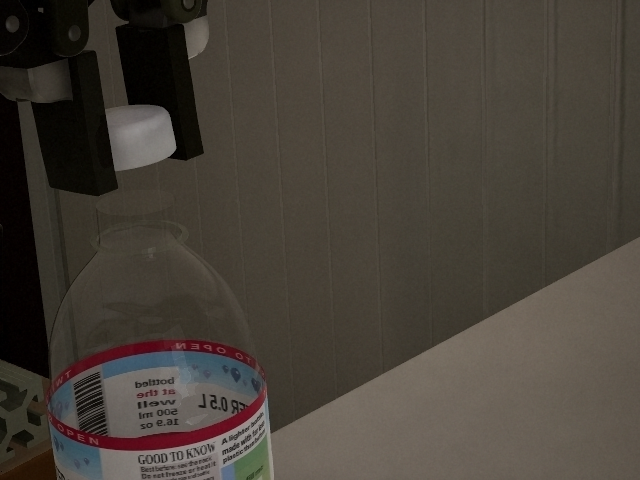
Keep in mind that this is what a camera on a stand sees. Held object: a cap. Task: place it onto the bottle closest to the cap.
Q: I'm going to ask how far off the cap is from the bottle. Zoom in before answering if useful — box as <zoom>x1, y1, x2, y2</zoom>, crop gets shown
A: <zoom>30, 110, 220, 300</zoom>
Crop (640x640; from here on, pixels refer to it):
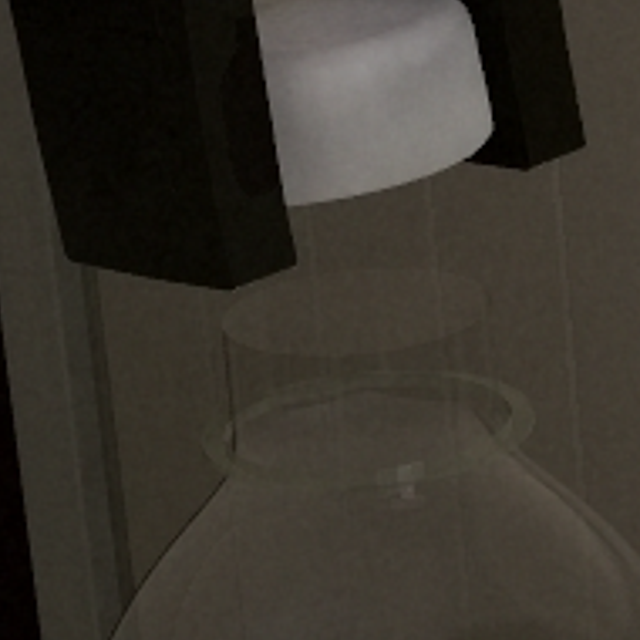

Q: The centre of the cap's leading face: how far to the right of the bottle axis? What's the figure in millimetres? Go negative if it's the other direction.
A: -1.5

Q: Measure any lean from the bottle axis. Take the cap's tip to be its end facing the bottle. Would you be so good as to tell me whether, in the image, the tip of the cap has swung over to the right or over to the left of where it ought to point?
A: It has swung 4° over to the right.

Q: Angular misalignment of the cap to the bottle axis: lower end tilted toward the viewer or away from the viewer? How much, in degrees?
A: toward, 2°

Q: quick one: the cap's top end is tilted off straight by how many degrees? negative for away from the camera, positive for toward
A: -2°

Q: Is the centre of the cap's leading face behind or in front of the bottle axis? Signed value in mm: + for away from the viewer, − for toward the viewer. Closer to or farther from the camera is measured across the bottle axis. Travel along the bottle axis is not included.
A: 1.3
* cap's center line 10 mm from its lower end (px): (301, 41)
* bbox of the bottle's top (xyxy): [220, 268, 492, 355]
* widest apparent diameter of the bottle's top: 273 px
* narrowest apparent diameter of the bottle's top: 85 px
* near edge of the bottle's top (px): (361, 354)
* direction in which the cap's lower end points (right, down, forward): [0.13, 0.94, 0.32]
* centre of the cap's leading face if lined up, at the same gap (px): (342, 161)
